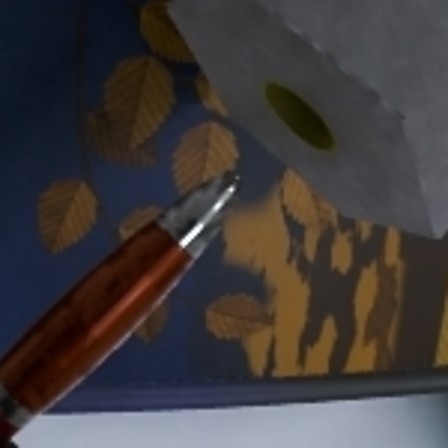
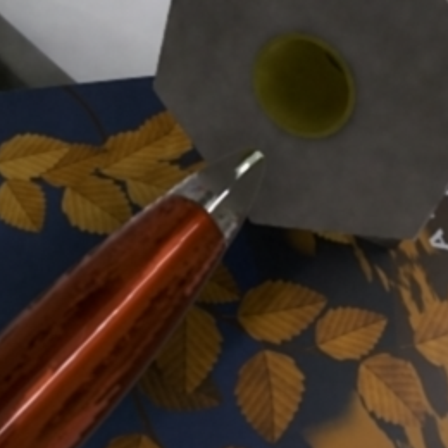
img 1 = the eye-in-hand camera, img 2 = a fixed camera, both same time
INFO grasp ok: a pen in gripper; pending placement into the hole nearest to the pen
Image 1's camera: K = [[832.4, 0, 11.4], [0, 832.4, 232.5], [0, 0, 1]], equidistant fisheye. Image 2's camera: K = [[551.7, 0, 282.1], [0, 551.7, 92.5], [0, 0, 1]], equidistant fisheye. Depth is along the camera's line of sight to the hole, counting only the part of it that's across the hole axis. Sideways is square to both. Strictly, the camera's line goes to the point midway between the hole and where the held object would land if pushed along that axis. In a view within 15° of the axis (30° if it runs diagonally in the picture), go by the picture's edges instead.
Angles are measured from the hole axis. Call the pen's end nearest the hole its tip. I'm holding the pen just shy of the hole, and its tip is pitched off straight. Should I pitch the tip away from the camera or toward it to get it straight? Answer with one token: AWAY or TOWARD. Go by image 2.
AWAY
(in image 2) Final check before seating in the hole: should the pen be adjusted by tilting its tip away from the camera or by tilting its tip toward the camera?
It should be adjusted by tilting its tip 7° away from the camera.
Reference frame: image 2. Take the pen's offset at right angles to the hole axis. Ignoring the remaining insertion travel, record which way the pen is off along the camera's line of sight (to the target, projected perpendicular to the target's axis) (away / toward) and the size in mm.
Away, 4 mm
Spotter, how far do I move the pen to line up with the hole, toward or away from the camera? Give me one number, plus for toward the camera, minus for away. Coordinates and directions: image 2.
+4 mm
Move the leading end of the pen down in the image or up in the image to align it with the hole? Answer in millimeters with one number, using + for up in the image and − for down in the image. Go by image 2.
3
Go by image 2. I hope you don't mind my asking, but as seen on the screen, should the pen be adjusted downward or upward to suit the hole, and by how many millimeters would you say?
Upward, 3 mm
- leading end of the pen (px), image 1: (237, 177)
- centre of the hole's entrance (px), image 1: (298, 117)
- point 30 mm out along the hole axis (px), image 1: (178, 246)
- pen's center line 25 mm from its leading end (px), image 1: (132, 279)
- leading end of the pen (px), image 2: (254, 157)
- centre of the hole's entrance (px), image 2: (301, 87)
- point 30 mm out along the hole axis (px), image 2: (186, 182)
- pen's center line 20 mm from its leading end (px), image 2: (166, 252)
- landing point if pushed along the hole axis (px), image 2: (297, 118)
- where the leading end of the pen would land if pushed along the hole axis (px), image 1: (288, 121)
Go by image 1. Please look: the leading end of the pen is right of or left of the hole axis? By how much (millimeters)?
1 mm left
